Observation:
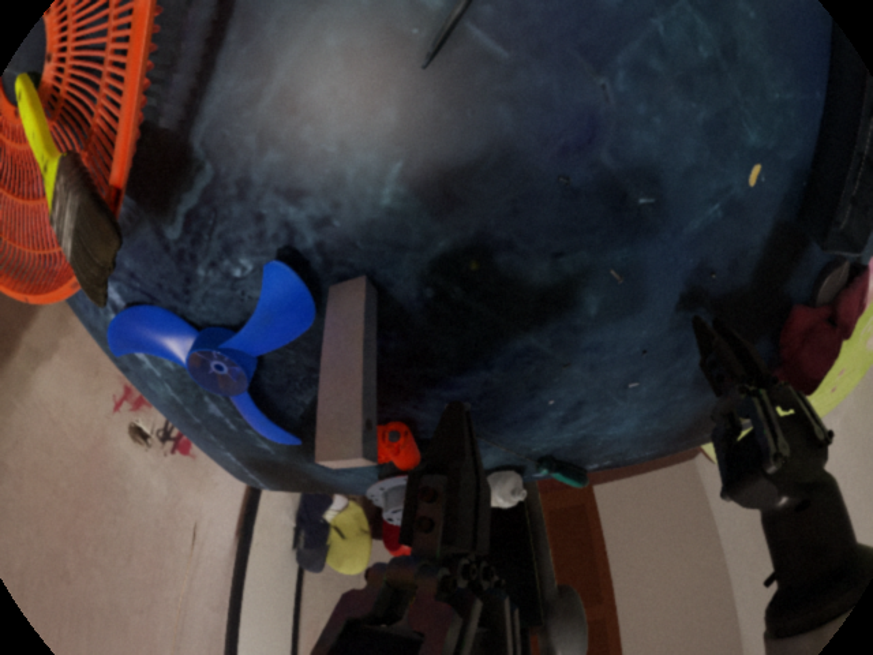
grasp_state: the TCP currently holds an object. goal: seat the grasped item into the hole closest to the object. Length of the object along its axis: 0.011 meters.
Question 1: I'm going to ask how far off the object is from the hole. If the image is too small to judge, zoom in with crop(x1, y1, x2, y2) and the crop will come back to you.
crop(340, 340, 520, 520)
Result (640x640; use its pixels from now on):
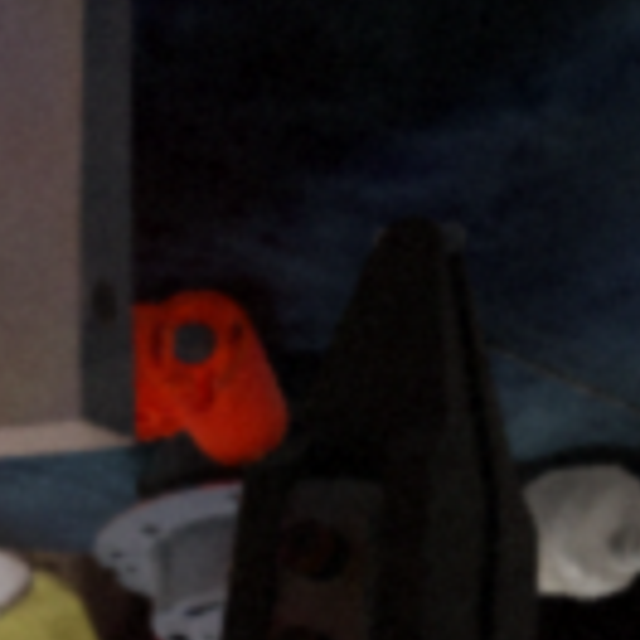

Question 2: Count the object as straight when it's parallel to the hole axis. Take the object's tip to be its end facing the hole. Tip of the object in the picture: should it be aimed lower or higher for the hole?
higher
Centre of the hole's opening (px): (105, 304)
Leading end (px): (376, 258)
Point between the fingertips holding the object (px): (423, 212)
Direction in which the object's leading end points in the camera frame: [-0.93, 0.31, 0.18]
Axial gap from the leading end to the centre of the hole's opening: 34 mm
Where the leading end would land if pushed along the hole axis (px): (110, 302)
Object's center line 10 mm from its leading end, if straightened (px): (459, 242)
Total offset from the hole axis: 2 mm
